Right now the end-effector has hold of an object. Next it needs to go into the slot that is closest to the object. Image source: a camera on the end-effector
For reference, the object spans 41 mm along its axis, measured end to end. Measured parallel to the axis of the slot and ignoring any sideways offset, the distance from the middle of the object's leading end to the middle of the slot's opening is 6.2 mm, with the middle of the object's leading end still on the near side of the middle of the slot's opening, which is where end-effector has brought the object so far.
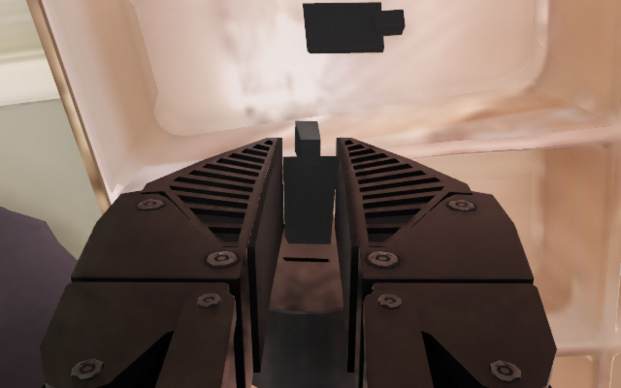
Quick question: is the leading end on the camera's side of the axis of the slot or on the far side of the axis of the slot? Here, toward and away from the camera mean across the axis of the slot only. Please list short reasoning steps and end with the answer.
Leading end at (308, 244), slot at (306, 259)
Gap along the axis ≈ 6.2 mm
Pushed straight in, it lands at (308, 262)
Its miss has a component of 2.7 px towards the camera
Scale that way ≈ 1.7 px/mm
Offset = 2.7 / 1.7 = 1.6 mm
Answer: Camera's side
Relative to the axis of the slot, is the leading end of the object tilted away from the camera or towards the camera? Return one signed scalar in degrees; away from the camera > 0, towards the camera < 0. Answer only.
+13
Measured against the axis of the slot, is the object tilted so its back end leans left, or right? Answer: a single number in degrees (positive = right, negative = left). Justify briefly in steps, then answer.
Leading end at (308, 244)
30 mm back along its center line: (309, 161)
If it were straight, that would be at (307, 149)
The difference has a component of 1.1 px right
At about 3.69 px/mm, that's 1.1 / 3.69 = 0.3 mm
Its back end leans asin(0.3 / 30) = 1° that way, so its leading end points left
Answer: +1
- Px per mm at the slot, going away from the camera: 1.7
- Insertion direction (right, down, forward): [0.00, 0.92, 0.40]
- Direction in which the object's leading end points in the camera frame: [-0.01, 0.80, 0.60]
